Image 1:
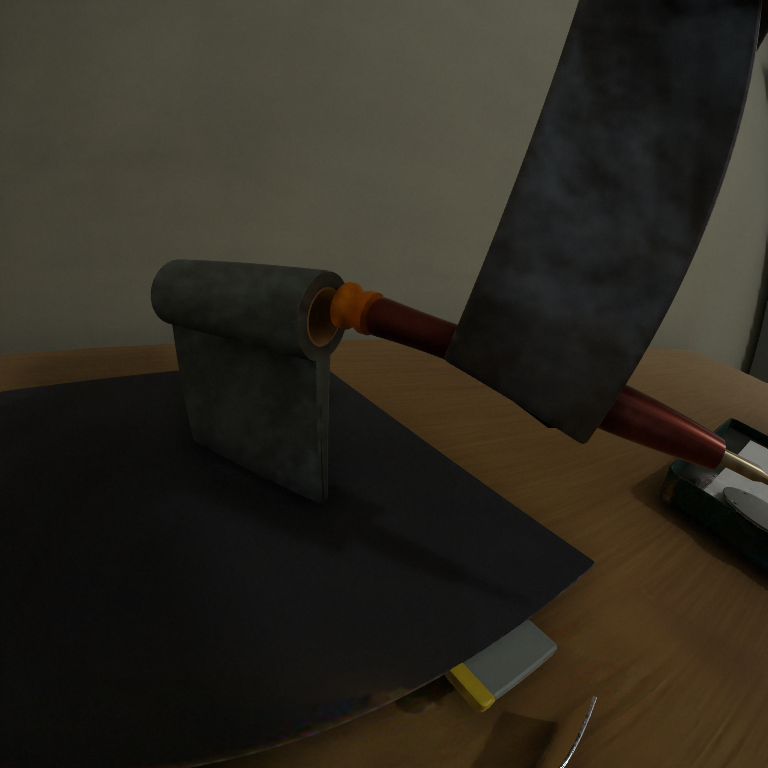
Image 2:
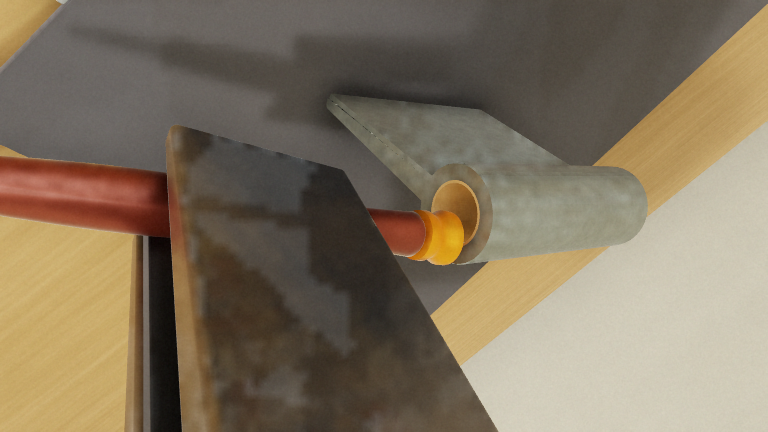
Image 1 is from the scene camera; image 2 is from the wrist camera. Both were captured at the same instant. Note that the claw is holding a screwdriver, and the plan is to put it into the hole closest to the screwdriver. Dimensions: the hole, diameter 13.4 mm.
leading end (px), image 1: (343, 304)
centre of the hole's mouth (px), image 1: (325, 316)
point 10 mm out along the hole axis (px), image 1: (361, 323)
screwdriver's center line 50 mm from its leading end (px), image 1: (545, 378)
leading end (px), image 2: (446, 238)
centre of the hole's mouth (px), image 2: (454, 213)
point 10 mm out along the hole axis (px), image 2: (420, 215)
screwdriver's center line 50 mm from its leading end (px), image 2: (226, 212)
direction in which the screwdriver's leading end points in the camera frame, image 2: [0.79, 0.11, 0.60]
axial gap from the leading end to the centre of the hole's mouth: 2 mm
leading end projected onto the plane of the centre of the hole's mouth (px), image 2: (454, 237)
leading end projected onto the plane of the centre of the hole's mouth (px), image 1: (336, 302)

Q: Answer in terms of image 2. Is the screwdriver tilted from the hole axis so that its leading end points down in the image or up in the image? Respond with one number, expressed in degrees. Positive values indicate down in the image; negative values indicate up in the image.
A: 8

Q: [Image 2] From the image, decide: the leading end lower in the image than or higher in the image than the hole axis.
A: lower

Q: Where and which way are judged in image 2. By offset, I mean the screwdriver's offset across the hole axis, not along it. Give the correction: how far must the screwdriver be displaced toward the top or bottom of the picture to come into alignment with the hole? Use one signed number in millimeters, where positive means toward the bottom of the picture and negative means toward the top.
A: -5 mm

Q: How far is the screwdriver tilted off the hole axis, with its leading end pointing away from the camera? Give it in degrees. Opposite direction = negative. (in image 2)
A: -1

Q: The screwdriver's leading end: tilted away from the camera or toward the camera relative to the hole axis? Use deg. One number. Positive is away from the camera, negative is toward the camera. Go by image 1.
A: 4

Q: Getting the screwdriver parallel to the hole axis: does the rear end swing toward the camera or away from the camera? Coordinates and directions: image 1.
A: away

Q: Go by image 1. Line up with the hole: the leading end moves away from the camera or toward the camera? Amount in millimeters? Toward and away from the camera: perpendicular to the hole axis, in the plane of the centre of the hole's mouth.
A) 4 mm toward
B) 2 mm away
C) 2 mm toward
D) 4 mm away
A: A

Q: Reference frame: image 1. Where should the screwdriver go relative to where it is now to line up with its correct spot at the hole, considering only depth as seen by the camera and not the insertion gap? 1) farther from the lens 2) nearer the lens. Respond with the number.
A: 2
